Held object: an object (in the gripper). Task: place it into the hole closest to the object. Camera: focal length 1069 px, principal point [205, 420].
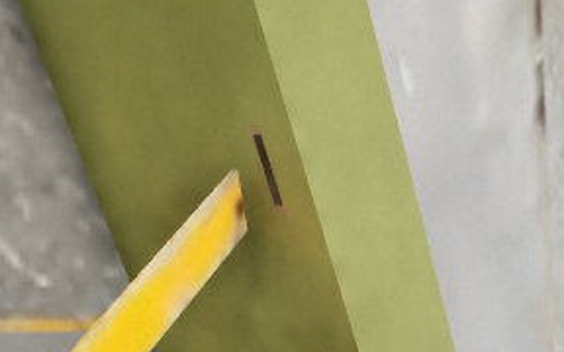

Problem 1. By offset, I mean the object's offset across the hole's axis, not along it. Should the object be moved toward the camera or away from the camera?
toward the camera
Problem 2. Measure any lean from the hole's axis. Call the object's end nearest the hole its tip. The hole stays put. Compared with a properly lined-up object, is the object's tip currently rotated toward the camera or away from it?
The tip is rotated 8° away from the camera.
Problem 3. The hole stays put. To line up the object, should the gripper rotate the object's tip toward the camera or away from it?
Rotate the tip 8° toward the camera.
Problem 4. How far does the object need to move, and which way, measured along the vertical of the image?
1 mm toward the top
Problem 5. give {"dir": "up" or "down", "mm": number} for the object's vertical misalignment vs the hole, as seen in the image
{"dir": "down", "mm": 1}
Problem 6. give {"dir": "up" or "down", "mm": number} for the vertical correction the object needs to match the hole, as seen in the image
{"dir": "up", "mm": 1}
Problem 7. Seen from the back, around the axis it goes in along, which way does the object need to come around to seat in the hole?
Counterclockwise
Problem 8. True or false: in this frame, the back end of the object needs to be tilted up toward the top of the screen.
True
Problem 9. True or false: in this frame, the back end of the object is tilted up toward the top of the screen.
False
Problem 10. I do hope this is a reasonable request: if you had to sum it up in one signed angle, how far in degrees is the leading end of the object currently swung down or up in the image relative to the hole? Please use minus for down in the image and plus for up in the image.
+9°
